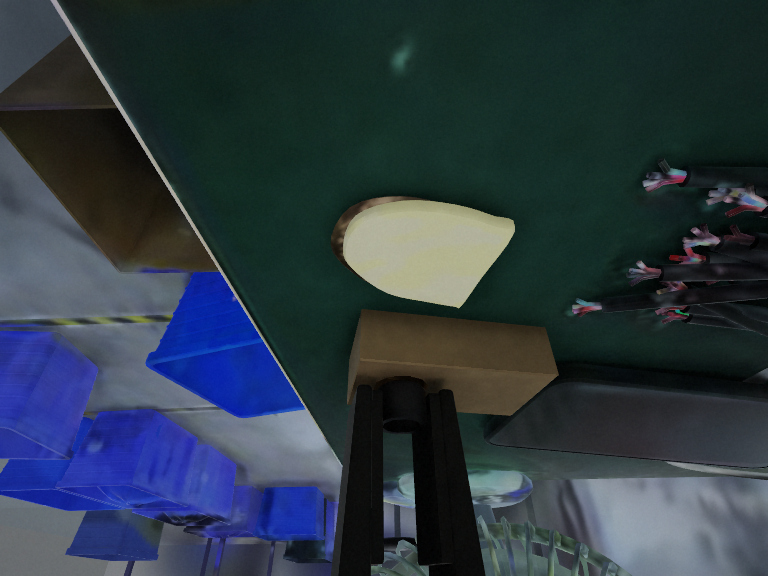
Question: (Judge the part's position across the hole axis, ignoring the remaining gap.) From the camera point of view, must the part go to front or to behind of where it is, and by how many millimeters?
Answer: To behind, 4 mm
